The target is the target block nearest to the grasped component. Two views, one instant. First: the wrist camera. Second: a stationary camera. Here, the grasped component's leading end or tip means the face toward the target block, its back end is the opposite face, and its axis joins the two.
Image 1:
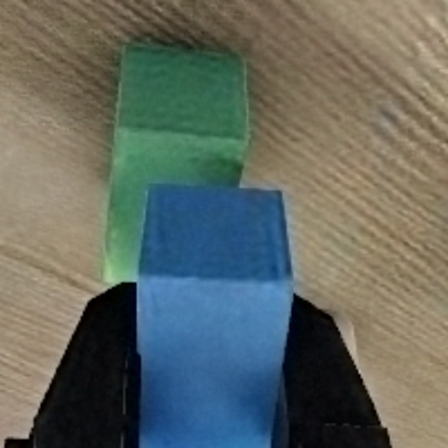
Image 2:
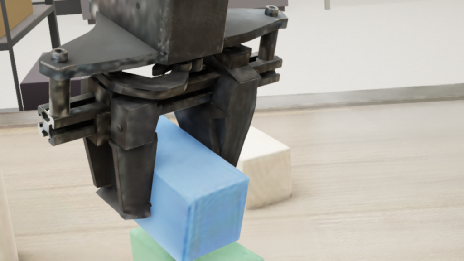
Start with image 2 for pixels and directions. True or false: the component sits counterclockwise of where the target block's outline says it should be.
True.
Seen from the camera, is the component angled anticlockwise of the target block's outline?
Yes
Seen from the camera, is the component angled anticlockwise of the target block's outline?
Yes
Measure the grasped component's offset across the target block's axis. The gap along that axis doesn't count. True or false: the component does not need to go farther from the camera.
False
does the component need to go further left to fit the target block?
no
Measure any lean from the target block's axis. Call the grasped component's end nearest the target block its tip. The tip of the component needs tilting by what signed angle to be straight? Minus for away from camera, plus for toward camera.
+11°
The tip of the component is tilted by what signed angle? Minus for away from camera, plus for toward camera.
-11°
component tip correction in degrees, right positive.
10
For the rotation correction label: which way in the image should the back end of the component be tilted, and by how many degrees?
Left, 10°
